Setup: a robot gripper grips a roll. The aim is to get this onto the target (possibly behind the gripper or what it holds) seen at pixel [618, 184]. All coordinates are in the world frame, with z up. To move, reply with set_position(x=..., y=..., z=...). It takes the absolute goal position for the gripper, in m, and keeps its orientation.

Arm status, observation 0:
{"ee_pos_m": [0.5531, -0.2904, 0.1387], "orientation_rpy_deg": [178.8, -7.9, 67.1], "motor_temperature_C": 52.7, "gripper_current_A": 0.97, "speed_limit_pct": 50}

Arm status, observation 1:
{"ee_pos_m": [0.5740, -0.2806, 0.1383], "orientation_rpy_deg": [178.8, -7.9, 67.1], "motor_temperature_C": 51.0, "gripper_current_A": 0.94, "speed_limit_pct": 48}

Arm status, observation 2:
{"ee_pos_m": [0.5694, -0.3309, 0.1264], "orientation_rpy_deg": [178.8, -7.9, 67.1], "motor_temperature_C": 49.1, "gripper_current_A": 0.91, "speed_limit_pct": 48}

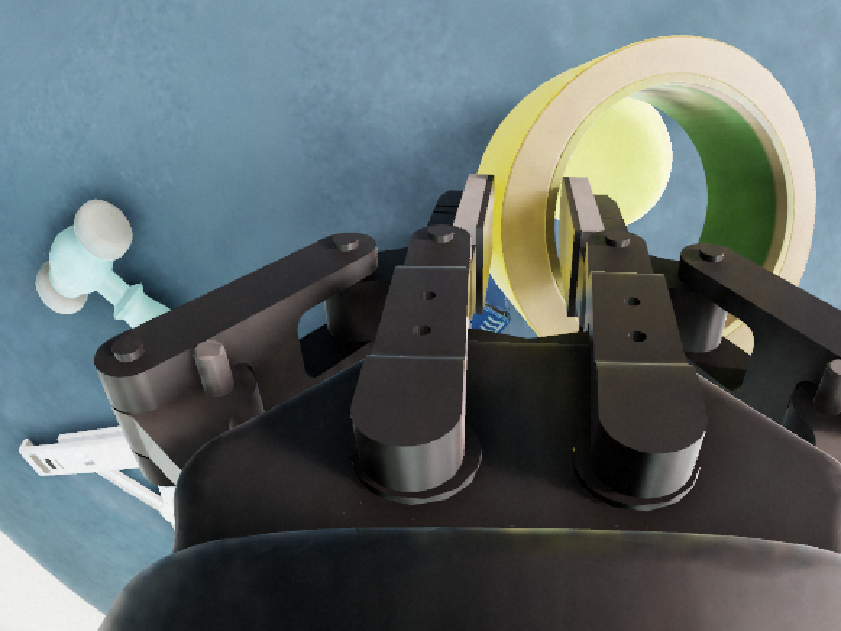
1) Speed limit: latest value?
48%
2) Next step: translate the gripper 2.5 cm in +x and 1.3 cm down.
set_position(x=0.5944, y=-0.3309, z=0.1134)
